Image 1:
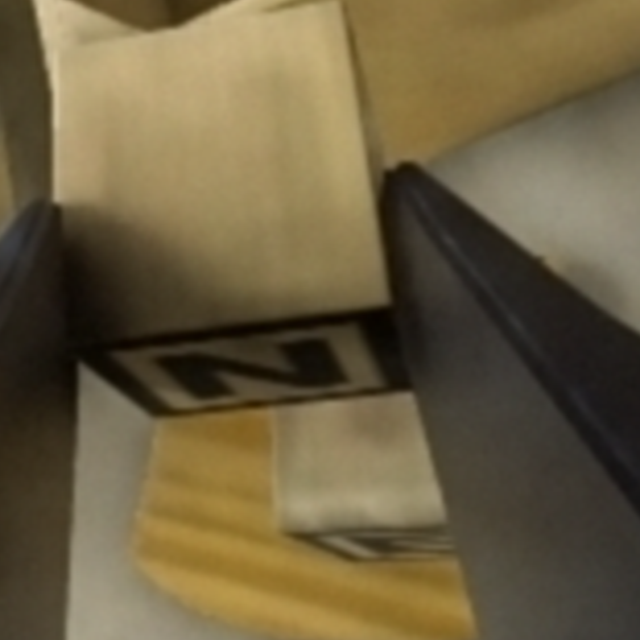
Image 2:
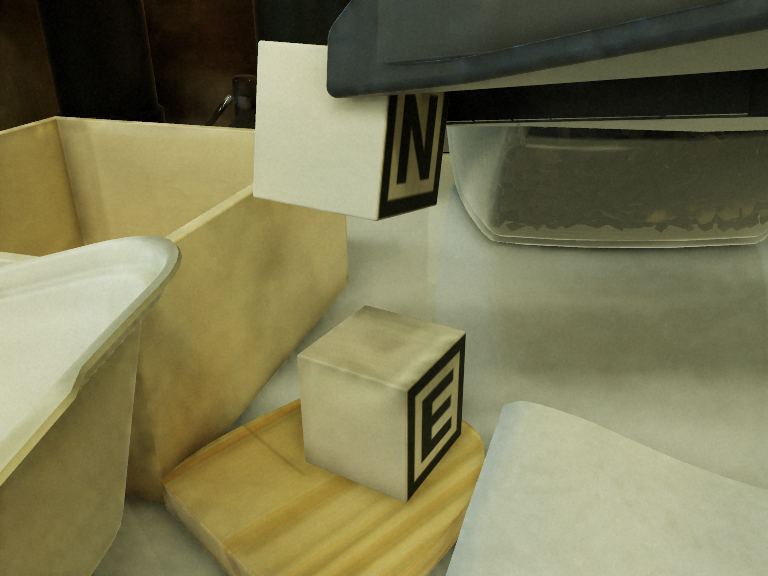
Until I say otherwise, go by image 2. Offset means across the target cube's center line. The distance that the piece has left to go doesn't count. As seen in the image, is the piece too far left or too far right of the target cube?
Too far left
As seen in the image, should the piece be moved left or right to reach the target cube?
Right
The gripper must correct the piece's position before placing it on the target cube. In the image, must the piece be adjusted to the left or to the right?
To the right
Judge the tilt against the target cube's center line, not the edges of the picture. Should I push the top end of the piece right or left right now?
Left
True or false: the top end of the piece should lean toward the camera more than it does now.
True
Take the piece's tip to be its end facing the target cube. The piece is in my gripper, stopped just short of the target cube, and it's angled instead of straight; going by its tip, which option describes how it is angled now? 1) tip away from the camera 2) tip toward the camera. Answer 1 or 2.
2
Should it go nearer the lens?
Yes
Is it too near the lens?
No
